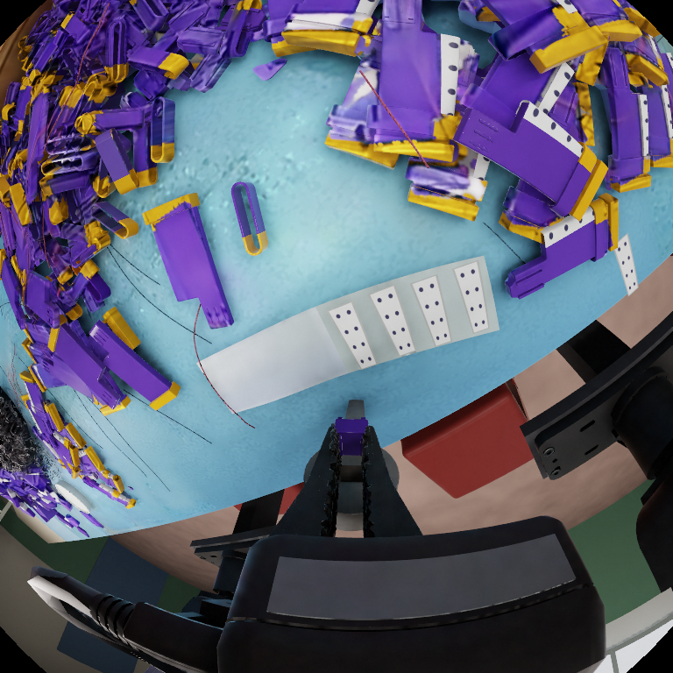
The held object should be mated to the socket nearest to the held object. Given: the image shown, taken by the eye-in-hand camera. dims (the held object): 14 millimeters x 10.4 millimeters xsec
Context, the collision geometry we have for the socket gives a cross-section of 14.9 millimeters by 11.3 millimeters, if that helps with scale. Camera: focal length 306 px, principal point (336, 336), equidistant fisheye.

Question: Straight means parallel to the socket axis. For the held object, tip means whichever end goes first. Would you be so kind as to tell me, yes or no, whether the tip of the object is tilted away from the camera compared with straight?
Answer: Yes
